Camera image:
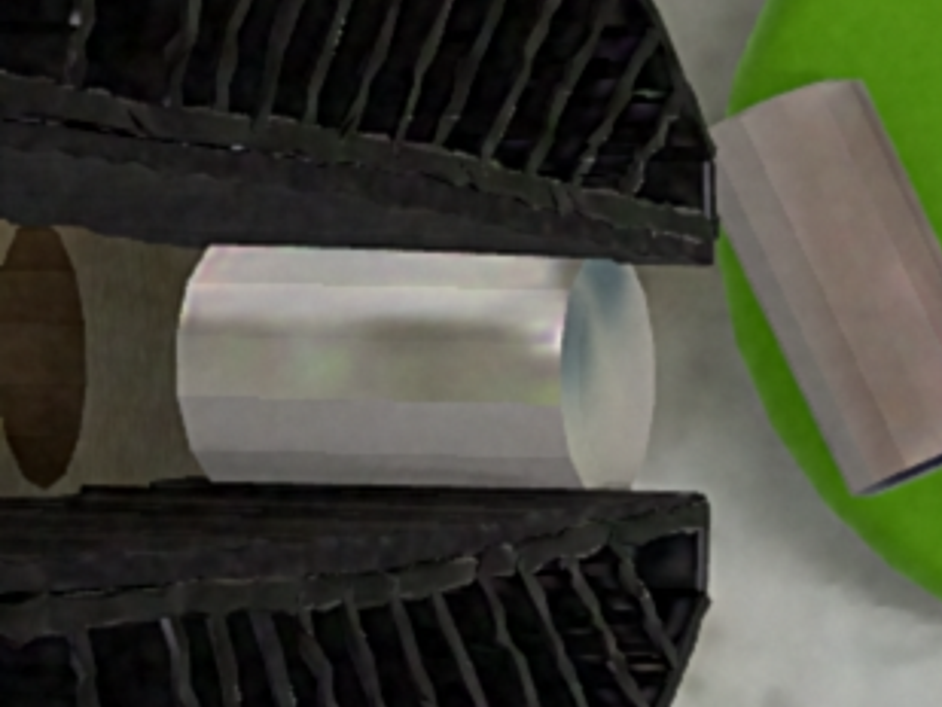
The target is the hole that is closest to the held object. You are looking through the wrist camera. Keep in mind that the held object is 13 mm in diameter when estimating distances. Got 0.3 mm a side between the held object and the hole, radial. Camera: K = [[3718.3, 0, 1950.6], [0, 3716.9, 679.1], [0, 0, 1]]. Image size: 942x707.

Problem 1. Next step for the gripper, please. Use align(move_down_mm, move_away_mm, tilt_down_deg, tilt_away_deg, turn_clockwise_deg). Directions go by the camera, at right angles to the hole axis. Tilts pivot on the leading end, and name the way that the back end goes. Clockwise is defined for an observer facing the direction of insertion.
align(-0.5, 2.4, 0, 10, 0)

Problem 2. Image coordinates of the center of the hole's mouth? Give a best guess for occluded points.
(41, 354)

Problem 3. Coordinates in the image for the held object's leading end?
(231, 366)

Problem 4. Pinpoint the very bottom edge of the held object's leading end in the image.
(232, 496)

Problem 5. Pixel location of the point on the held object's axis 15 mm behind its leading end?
(530, 372)

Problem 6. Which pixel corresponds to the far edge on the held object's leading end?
(290, 366)

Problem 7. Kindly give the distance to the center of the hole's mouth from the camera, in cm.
21.0 cm

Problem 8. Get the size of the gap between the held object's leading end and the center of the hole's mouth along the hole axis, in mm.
9.6 mm

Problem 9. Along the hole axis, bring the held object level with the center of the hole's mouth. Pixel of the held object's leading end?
(25, 363)
